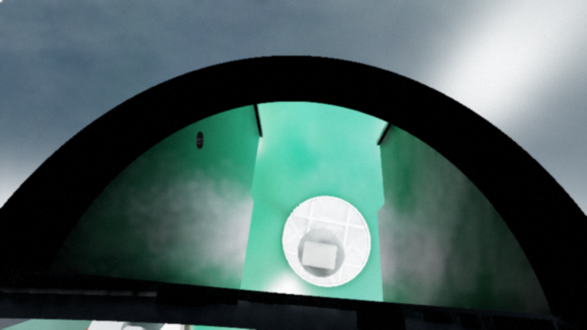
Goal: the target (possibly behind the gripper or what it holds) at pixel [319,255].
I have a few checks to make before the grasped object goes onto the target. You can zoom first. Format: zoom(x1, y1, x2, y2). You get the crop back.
zoom(220, 100, 450, 330)
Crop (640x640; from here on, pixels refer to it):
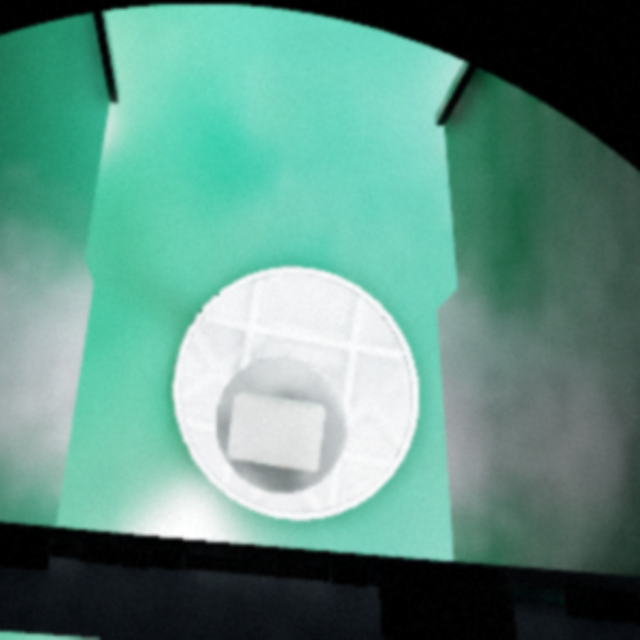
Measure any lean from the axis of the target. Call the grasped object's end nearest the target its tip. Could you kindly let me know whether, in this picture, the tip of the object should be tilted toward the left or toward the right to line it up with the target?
The tip should be tilted toward the right.
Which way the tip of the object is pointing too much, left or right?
It points too much to the left.
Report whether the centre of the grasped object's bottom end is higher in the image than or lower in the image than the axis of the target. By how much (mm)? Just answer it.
higher, 5.1 mm
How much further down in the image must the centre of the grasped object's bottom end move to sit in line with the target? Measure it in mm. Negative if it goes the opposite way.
5.1
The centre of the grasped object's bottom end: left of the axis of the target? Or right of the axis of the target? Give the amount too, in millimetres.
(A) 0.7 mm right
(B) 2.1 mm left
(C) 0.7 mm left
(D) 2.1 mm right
B
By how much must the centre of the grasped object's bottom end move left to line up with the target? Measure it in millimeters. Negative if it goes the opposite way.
-2.1
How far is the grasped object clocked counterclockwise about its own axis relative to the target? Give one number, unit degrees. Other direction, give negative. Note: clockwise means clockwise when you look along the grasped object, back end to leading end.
5.9
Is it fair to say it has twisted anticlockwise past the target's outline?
Yes
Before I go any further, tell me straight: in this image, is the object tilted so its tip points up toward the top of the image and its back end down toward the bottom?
No
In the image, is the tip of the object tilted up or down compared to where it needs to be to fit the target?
down
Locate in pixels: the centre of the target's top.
[275, 433]
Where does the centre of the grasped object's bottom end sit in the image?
[258, 424]
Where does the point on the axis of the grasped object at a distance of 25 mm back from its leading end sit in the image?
[272, 392]
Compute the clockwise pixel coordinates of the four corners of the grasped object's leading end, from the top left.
[81, 282], [448, 311], [470, 594], [37, 555]
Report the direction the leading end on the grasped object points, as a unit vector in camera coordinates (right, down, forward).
[0.00, 0.46, 0.89]
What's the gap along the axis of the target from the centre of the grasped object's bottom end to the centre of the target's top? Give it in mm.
Can't tell exactly from nearly end-on: probably 27 to 43 mm. A side view would settle it.
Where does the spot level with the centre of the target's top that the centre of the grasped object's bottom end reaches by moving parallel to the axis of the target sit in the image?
[264, 406]
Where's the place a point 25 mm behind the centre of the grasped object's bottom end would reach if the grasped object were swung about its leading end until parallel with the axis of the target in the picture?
[250, 446]
